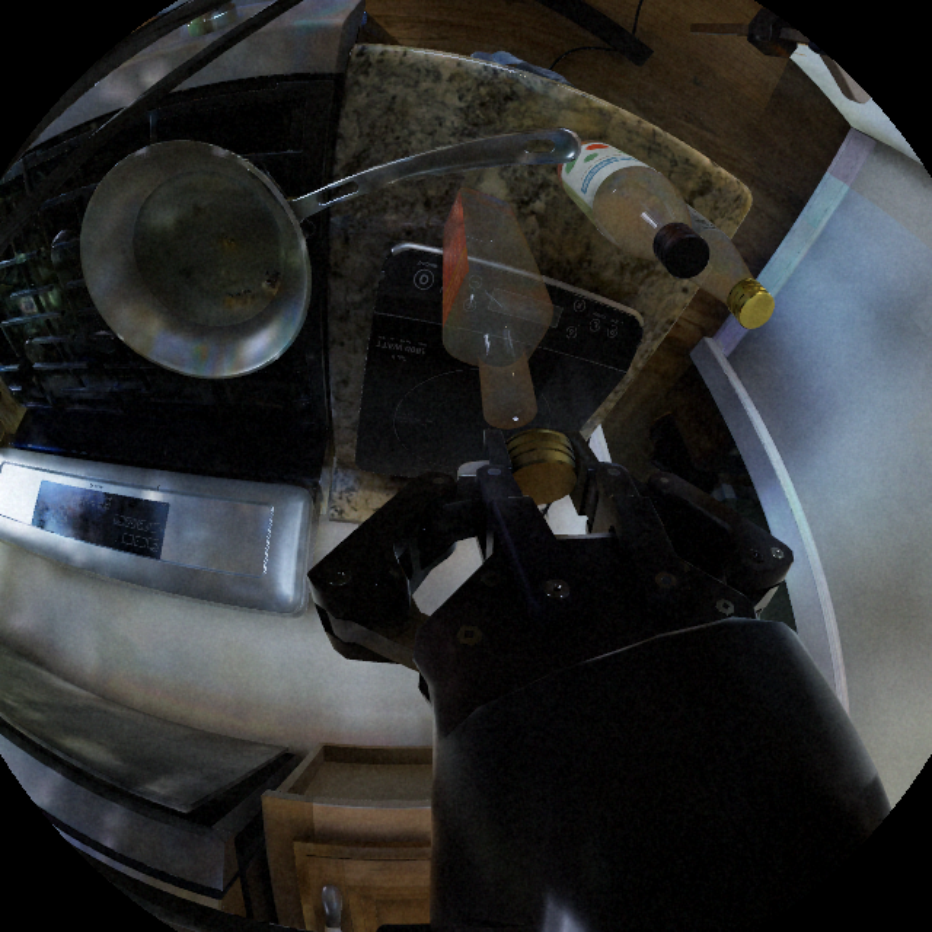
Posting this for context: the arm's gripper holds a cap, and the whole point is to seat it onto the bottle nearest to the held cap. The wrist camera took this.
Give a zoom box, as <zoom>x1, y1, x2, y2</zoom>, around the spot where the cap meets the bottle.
<zoom>440, 380, 590, 530</zoom>
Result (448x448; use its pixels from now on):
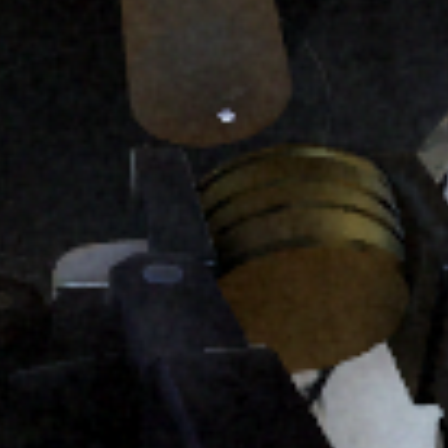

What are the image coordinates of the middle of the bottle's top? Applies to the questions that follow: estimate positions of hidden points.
(211, 95)

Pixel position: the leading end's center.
(286, 218)

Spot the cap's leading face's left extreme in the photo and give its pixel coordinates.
(179, 234)

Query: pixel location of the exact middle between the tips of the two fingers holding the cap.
(270, 209)

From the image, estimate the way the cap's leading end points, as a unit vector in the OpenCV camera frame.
[-0.01, -0.79, 0.62]

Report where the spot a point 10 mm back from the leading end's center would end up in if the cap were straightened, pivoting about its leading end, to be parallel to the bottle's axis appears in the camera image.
(296, 279)

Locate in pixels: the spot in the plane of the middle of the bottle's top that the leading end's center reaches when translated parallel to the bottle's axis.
(265, 97)

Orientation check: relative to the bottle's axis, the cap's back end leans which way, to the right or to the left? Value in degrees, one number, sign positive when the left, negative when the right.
0

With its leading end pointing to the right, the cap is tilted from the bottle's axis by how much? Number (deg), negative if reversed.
0

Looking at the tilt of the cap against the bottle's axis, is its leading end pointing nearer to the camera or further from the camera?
Further

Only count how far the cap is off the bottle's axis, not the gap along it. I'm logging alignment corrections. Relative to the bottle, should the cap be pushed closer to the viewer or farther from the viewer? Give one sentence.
It should be pushed closer to the viewer.

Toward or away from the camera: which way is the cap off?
Away from the camera
